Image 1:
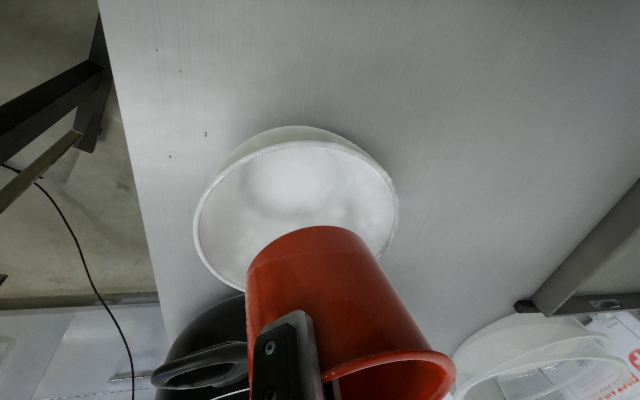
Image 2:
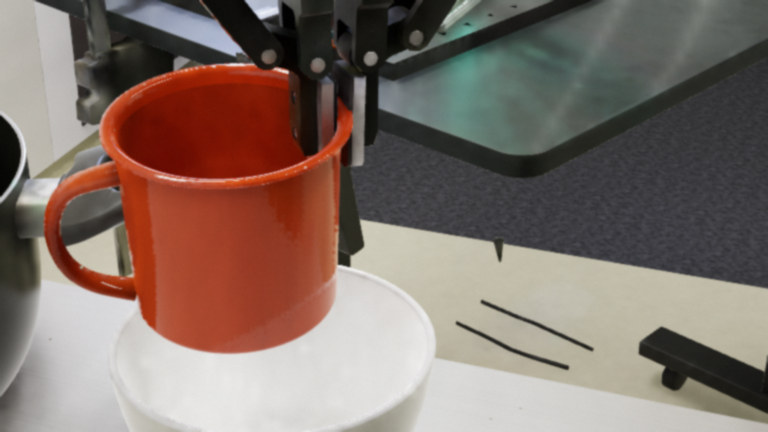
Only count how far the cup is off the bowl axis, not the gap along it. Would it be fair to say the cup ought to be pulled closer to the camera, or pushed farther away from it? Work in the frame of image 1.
pulled

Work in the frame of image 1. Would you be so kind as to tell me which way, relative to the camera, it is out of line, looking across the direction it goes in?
Away from the camera

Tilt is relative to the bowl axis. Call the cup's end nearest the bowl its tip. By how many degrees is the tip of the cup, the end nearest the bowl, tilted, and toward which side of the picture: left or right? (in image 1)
5° to the left

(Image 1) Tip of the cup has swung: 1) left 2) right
1

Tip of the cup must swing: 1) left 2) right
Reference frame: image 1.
2
